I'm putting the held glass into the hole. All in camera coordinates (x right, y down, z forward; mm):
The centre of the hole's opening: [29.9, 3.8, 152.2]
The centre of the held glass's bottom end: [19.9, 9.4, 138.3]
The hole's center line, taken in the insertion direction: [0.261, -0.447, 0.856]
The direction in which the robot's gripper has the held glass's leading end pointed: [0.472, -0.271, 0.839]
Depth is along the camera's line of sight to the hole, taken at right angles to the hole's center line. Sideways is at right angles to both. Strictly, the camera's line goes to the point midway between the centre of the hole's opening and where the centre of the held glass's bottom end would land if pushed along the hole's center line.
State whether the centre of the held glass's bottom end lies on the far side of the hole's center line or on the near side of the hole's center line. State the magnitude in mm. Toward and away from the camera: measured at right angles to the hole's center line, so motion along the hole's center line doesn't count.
near side, 0.7 mm

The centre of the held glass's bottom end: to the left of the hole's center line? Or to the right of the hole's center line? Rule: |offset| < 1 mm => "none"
left

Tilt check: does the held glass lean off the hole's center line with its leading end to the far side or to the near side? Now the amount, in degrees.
far side, 7°

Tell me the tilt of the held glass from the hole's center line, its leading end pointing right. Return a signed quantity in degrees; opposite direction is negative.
+14
